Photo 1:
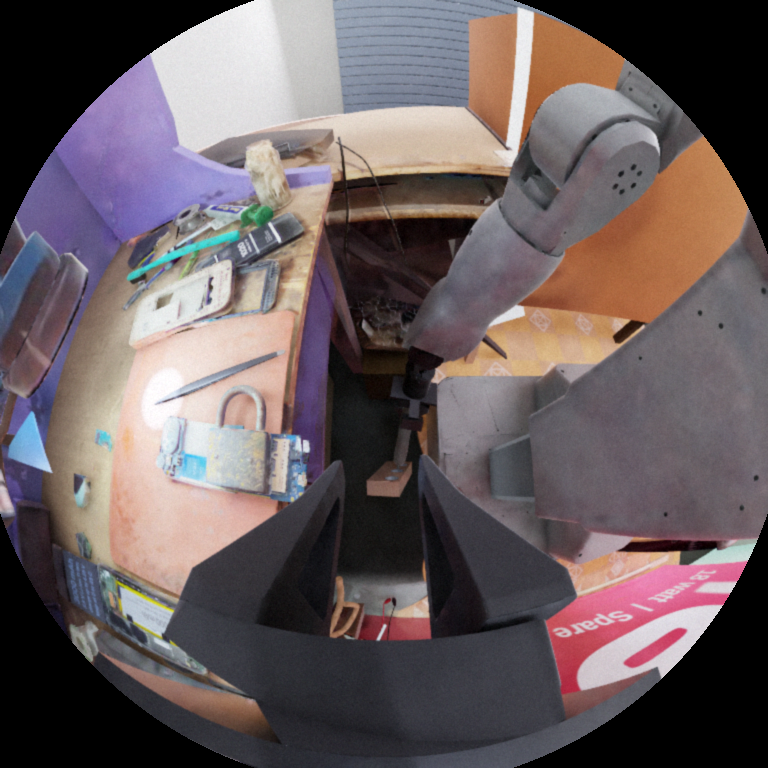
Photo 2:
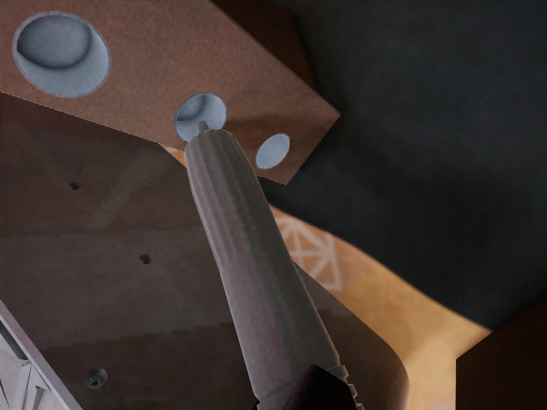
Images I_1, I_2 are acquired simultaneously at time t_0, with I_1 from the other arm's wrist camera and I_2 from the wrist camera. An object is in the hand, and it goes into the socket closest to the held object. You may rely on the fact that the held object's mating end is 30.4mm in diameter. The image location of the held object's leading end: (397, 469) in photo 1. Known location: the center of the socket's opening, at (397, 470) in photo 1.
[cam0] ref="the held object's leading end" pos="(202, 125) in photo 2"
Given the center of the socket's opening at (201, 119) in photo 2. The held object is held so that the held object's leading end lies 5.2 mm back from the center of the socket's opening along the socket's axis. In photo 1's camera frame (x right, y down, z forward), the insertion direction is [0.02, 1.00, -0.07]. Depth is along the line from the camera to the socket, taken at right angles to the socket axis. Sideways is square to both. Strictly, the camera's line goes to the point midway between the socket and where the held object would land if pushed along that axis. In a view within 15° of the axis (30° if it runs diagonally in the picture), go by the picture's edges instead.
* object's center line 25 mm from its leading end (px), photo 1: (399, 460)
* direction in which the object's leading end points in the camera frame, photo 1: [-0.16, 0.98, 0.11]
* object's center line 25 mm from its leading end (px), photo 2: (213, 155)
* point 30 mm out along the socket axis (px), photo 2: (227, 147)
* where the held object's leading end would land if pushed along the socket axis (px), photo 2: (198, 121)
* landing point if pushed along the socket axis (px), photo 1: (397, 471)
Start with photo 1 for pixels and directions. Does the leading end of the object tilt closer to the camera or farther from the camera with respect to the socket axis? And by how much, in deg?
10° farther
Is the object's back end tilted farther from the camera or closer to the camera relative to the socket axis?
closer
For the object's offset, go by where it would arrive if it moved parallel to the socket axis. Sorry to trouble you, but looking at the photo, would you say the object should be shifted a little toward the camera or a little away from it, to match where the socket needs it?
away
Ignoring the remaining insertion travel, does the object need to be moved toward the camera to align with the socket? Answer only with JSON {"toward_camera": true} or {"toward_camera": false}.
{"toward_camera": false}
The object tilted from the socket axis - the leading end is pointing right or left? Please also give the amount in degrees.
11° left
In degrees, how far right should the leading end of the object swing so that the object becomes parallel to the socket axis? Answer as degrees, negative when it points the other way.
11
